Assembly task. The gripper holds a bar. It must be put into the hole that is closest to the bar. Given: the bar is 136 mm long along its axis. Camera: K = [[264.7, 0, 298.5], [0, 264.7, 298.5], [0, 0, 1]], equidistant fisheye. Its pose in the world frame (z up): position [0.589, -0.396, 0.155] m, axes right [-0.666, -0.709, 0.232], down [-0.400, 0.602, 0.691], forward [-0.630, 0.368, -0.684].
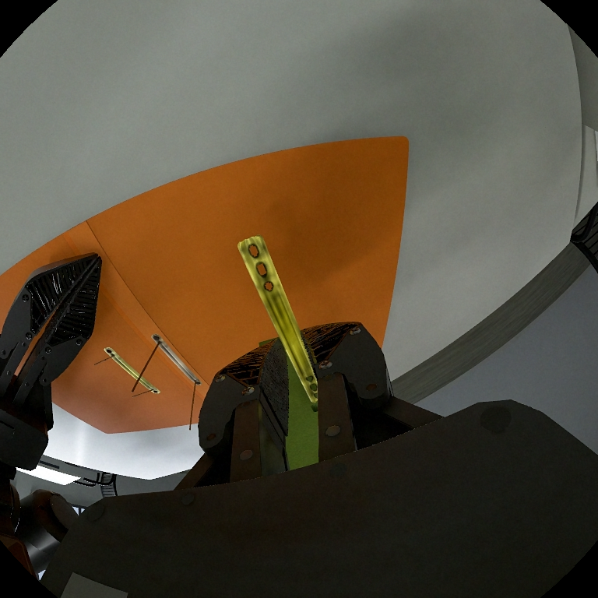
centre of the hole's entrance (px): (322, 405)
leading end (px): (319, 400)
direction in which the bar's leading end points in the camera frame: [0.30, 0.80, 0.52]
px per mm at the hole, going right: 1.2
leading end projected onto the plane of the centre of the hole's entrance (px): (320, 403)
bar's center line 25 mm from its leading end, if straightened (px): (316, 388)
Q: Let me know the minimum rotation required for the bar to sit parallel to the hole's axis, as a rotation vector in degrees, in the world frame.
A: [-9, -13, -5]
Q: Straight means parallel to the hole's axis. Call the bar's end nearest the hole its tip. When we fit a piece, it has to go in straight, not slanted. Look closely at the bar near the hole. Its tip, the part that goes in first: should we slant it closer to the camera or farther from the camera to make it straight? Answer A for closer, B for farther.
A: B
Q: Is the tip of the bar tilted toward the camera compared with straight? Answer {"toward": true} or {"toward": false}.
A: {"toward": true}
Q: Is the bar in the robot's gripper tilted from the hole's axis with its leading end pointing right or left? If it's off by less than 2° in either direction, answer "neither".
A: right
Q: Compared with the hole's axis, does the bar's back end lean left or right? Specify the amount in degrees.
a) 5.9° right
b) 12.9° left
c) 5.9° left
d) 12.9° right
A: c
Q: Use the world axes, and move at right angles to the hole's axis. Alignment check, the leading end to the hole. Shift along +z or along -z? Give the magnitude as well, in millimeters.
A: 2 mm +z
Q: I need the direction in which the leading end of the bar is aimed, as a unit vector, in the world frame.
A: [-0.85, 0.46, 0.27]
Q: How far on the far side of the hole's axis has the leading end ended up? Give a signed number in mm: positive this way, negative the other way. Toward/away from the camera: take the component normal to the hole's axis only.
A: 2
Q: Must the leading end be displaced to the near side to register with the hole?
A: yes
